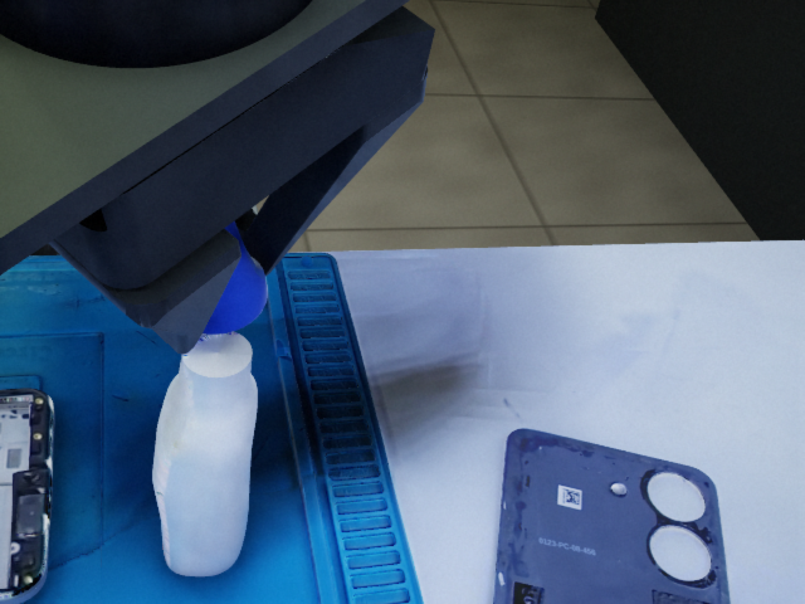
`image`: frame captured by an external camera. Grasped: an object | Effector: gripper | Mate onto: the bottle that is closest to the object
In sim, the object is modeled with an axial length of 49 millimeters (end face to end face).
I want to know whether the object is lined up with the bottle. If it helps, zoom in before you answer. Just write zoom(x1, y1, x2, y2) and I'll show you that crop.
zoom(160, 240, 360, 440)
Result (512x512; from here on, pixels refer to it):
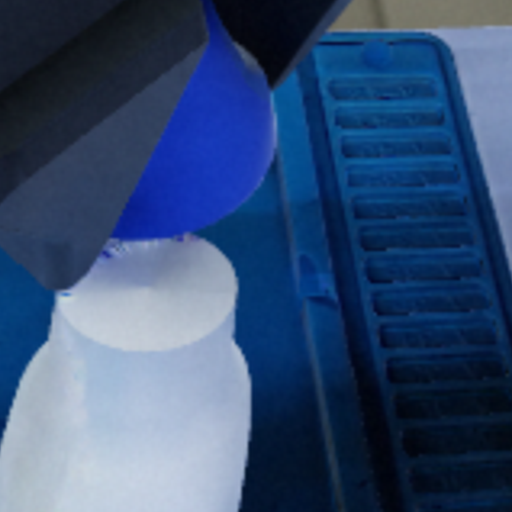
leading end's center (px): (158, 152)
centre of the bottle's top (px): (148, 288)
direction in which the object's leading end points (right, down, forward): [0.00, 0.66, 0.75]
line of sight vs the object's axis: 43°
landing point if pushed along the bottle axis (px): (153, 288)
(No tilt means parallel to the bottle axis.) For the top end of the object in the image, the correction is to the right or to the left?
right
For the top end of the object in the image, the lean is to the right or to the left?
left
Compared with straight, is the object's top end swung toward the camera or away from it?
The top end is swung toward the camera.
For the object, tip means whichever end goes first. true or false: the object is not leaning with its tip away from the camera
false
